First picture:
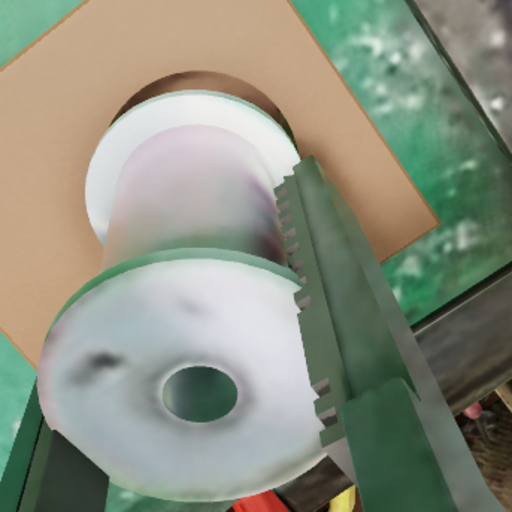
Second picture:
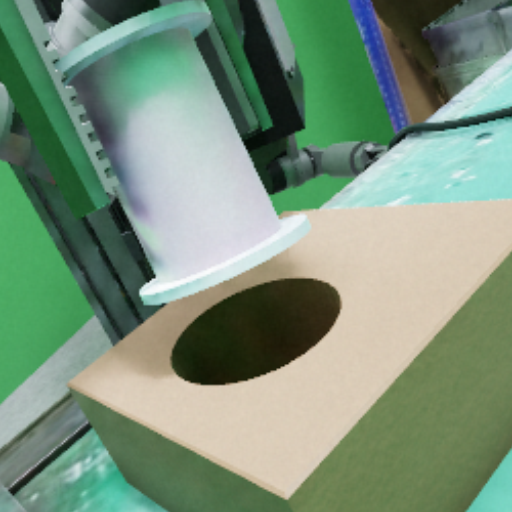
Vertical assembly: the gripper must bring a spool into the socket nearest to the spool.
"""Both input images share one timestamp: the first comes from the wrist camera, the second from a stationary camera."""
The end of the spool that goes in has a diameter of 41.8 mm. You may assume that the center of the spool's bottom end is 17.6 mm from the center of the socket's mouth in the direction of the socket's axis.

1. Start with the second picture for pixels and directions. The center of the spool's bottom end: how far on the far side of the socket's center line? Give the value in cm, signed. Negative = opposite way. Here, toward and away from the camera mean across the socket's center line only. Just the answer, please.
0.02
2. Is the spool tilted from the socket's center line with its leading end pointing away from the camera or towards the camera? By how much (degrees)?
Towards, 13 degrees
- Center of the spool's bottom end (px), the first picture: (195, 193)
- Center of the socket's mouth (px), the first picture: (199, 172)
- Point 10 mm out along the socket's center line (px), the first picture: (199, 183)
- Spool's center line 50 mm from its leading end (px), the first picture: (195, 367)
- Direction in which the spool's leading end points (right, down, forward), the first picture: [-0.01, -0.49, 0.87]
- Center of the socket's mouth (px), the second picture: (251, 326)
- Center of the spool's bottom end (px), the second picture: (224, 263)
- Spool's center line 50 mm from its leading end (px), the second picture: (130, 64)
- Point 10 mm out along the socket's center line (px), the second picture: (235, 292)
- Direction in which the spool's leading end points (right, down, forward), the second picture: [0.44, 0.89, 0.09]
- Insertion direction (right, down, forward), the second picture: [0.45, 0.84, 0.31]
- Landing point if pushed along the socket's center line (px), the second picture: (254, 325)
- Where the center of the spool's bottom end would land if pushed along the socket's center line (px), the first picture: (196, 173)
